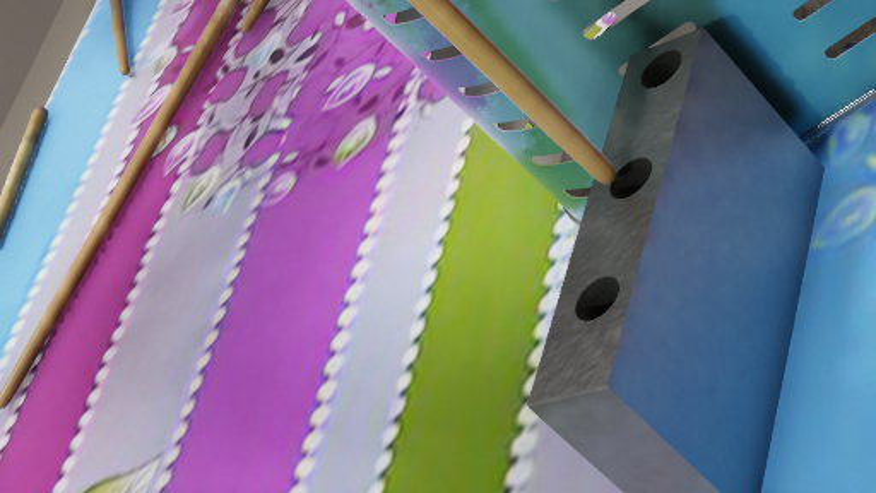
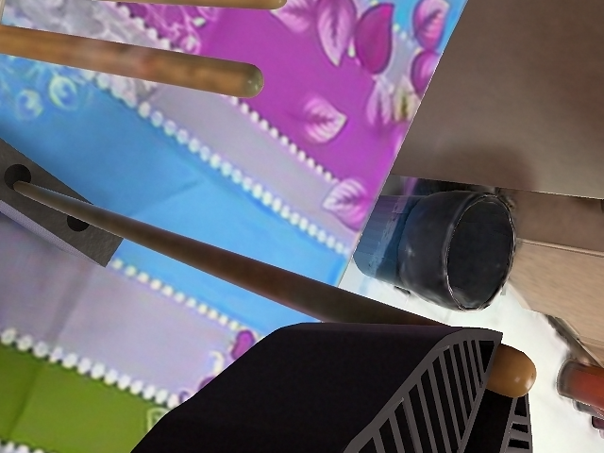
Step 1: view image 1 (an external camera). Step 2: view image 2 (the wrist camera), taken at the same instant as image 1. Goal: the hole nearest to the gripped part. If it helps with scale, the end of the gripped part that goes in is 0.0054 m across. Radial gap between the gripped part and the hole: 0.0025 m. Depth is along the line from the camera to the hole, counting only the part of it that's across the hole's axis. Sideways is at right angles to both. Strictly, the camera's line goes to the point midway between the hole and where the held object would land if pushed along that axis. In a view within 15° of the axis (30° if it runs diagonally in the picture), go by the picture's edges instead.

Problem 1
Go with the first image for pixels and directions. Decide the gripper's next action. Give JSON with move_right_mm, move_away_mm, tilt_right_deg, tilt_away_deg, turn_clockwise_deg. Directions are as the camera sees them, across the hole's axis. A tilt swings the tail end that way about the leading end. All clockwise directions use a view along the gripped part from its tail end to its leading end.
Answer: {"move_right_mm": 2.9, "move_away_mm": -1.3, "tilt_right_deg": 1, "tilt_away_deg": -3, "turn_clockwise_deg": 0}
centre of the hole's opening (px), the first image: [630, 178]
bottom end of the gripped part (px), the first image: [611, 179]
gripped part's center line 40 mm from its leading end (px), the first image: [482, 51]
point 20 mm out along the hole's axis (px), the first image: [571, 116]
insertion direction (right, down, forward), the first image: [0.64, 0.59, 0.49]
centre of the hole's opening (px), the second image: [17, 177]
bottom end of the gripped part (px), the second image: [17, 185]
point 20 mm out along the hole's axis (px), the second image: [36, 181]
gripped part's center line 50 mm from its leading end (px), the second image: [62, 202]
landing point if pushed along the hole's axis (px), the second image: [15, 185]
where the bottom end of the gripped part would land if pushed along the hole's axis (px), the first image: [617, 185]
